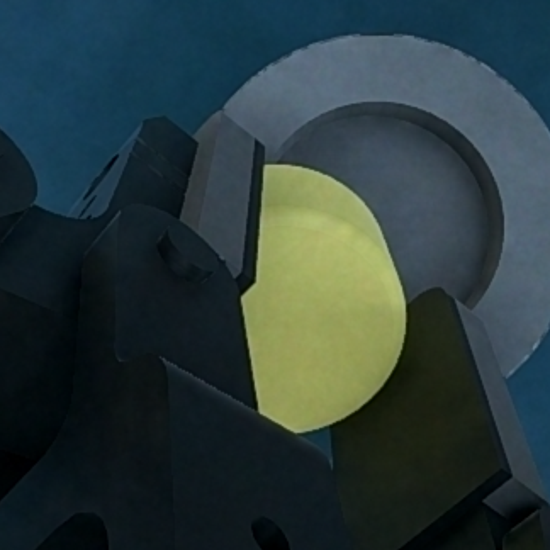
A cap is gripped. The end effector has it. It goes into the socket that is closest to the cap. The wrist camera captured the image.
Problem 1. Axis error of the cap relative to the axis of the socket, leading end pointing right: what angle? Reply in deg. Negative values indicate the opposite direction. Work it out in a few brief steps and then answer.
Leading end at [274, 273]
10 mm back along its center line: [277, 304]
If it were straight, that would be at [274, 269]
The difference has a component of 3.5 px right
At about 7.93 px/mm, that's 3.5 / 7.93 = 0.4 mm
Its tail end leans asin(0.4 / 10) = 2° that way, so its leading end points left
So: -2
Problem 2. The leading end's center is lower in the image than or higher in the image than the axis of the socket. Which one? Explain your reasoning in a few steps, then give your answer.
Leading end at [274, 273], socket at [377, 224]
Gap along the axis ≈ 9.8 mm
Pushed straight in, it lands at [274, 276]
Its miss has a component of 51.5 px down in the image
Scale that way ≈ 6.81 px/mm
Offset = 51.5 / 6.81 = 7.6 mm
So: Lower
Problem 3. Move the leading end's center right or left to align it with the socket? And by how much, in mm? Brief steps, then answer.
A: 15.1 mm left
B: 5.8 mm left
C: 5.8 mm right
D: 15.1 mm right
Leading end at [274, 273], socket at [377, 224]
Gap along the axis ≈ 9.8 mm
Pushed straight in, it lands at [274, 276]
Its miss has a component of 103.6 px left
Scale that way ≈ 6.85 px/mm
Offset = 103.6 / 6.85 = 15.1 mm
So: D
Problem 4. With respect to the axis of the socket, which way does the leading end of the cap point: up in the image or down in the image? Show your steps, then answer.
Leading end at [274, 273]
10 mm back along its center line: [277, 304]
If it were straight, that would be at [274, 269]
The difference has a component of 35.1 px down in the image
At about 7.93 px/mm, that's 35.1 / 7.93 = 4.4 mm
Its tail end leans asin(4.4 / 10) = 26° that way, so its leading end points up in the image
So: Up
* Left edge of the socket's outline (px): [251, 225]
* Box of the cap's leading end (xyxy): [160, 164, 387, 372]
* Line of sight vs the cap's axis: 24°
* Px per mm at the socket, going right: 6.9
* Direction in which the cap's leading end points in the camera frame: [0.00, -0.37, 0.93]
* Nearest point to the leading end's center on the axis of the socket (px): [385, 217]
